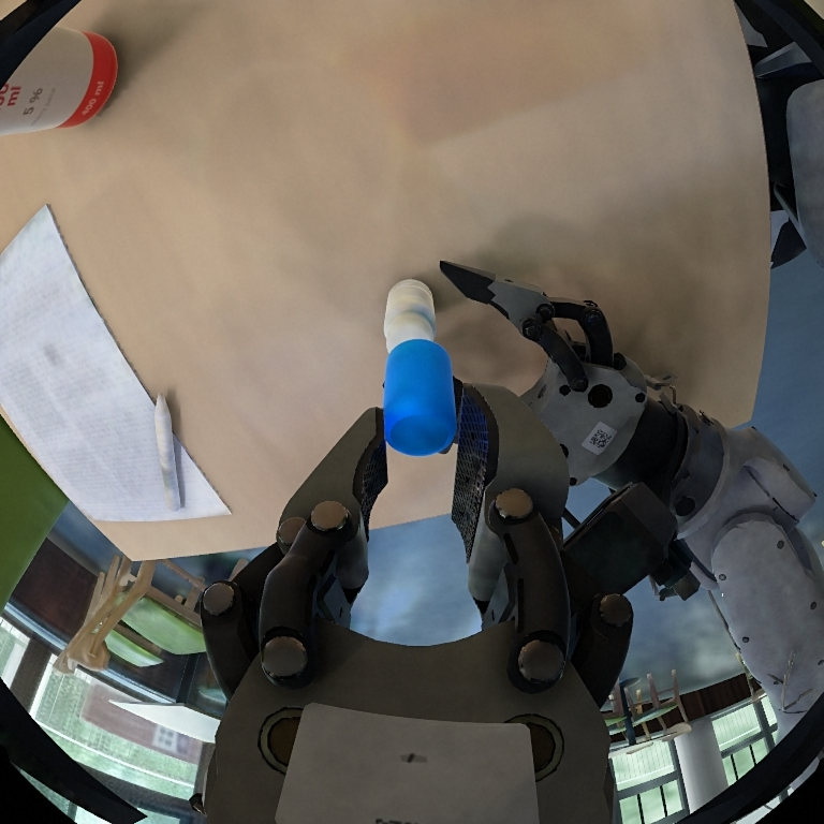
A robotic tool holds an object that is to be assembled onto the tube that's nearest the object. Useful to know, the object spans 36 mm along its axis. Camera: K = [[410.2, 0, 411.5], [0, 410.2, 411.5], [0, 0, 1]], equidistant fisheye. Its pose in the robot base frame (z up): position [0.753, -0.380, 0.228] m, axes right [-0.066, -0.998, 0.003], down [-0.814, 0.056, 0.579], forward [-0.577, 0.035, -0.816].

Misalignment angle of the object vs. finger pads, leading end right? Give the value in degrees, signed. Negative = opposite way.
-1
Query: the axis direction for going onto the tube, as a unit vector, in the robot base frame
[0.00, 0.00, -1.00]
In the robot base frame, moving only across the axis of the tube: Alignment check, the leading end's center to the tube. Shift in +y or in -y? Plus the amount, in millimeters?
+y, 3.6 mm
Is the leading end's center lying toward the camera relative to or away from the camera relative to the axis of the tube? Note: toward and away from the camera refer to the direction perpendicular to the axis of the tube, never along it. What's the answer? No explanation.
Toward
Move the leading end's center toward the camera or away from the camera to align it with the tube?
Away
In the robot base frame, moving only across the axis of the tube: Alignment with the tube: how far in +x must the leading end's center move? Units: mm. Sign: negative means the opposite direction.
-6.3
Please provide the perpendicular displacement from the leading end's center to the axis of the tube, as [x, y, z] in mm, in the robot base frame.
[-6.3, 3.6, 0.0]
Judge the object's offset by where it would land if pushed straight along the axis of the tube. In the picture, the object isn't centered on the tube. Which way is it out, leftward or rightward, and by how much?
Rightward, 3.3 mm
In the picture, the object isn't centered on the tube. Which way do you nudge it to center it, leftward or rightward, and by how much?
Leftward, 3.3 mm
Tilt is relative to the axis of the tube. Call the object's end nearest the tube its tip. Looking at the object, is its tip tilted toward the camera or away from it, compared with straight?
toward
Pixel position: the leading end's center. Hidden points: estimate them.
[418, 365]
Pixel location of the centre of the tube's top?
[410, 344]
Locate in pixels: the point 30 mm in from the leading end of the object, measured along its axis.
[419, 421]
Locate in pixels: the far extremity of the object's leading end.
[418, 390]
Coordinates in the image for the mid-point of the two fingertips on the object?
[422, 414]
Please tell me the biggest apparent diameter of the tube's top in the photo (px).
48 px
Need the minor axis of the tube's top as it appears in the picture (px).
43 px
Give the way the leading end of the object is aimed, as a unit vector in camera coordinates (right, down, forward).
[0.01, -0.69, 0.72]
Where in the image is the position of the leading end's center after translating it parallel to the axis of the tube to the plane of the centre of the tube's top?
[417, 331]
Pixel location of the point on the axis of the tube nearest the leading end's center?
[410, 380]
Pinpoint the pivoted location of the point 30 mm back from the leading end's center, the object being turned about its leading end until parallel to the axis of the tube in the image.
[420, 411]
